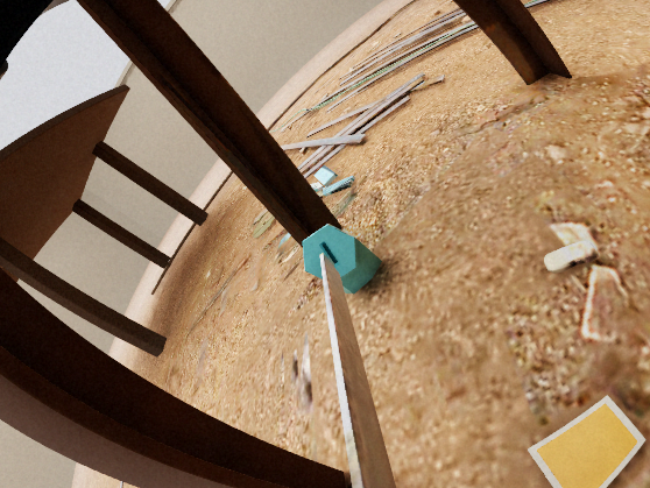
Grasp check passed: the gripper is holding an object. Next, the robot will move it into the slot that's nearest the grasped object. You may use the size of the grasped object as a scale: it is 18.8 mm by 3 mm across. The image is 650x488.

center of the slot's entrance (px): (329, 254)
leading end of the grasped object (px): (329, 264)
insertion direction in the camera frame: [-0.03, -0.27, 0.96]
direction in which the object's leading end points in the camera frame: [-0.12, -0.44, 0.89]
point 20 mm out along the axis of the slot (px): (328, 258)
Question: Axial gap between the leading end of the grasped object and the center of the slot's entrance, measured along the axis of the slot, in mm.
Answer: Hard to tell when looking along the axis: probably 15 to 39 mm. A side view would help.
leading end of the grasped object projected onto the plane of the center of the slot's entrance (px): (330, 258)
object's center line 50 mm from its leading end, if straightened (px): (327, 281)
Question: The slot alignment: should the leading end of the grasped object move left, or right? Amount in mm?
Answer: left, 1.0 mm
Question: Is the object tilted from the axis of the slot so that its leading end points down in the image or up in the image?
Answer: up
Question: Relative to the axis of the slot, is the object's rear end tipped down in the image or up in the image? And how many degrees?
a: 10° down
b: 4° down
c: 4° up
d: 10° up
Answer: a
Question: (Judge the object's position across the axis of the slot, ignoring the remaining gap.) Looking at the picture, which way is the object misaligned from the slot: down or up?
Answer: Down
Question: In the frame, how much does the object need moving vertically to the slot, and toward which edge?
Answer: 2.7 mm, toward the top edge
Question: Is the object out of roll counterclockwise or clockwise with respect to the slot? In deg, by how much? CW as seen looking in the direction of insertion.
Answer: counterclockwise, 2°
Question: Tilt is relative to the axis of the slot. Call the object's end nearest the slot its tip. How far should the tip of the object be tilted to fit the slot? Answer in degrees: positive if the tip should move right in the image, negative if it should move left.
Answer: +5°
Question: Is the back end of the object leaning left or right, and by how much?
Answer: Right, 5°
